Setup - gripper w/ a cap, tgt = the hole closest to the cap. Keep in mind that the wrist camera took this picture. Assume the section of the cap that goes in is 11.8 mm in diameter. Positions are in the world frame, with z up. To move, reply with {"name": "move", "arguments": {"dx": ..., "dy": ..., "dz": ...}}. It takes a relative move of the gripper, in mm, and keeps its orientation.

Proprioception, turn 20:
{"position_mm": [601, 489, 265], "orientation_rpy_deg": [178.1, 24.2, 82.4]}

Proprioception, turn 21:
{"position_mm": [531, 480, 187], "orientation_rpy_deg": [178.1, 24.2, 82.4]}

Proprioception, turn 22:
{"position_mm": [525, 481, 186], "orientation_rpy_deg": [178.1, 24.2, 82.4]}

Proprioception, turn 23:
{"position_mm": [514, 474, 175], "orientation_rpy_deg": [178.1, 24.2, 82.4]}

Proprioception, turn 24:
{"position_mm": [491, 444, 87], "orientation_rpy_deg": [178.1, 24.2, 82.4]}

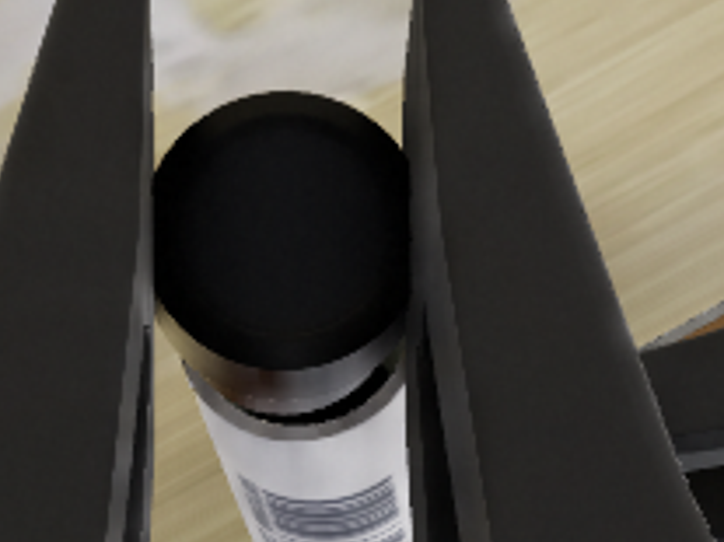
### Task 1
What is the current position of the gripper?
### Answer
[491, 444, 87]
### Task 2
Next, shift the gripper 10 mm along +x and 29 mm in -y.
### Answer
{"name": "move", "arguments": {"dx": 10, "dy": -29, "dz": 0}}
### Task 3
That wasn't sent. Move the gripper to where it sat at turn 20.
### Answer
{"name": "move", "arguments": {"dx": 110, "dy": 45, "dz": 178}}
